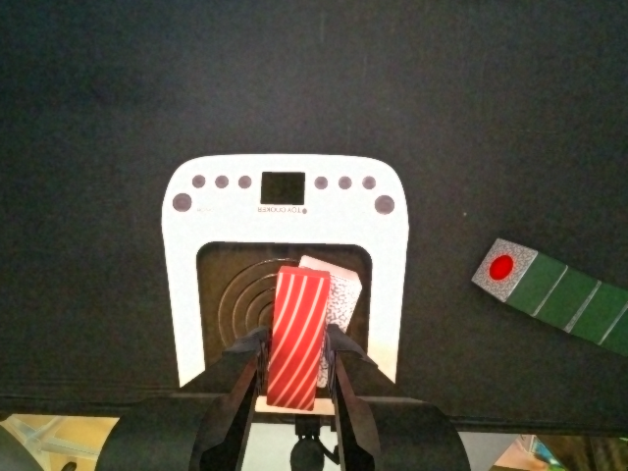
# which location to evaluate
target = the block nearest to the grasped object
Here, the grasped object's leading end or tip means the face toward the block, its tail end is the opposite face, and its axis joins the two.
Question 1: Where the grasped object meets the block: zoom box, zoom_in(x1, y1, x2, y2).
zoom_in(170, 220, 400, 450)
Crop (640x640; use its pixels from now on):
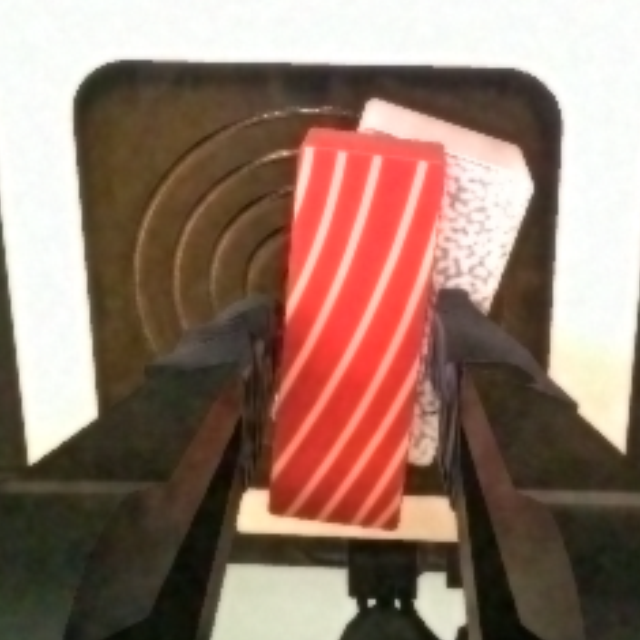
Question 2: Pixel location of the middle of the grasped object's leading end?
[357, 317]
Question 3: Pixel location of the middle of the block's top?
[396, 306]
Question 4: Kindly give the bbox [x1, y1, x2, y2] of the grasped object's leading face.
[278, 125, 446, 489]
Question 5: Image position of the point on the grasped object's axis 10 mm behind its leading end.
[351, 349]
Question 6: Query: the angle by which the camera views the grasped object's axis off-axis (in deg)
33.4
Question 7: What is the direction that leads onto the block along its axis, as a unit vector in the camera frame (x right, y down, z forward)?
[0.04, -0.20, 0.98]
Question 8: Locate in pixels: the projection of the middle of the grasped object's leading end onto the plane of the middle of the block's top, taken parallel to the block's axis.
[362, 287]
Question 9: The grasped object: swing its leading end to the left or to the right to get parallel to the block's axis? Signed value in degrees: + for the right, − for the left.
-0.1
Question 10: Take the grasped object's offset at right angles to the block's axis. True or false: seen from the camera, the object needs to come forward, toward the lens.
False
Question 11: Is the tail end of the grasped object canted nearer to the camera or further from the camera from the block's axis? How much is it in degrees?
0.2 deg further
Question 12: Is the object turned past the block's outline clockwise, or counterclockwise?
counterclockwise
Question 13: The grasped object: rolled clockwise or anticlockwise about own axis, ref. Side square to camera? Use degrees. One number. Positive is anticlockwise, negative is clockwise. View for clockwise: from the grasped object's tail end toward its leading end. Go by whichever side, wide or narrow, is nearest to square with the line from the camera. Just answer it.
+3.3
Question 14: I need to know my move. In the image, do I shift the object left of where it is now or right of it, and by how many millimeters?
Right of it, 8 mm
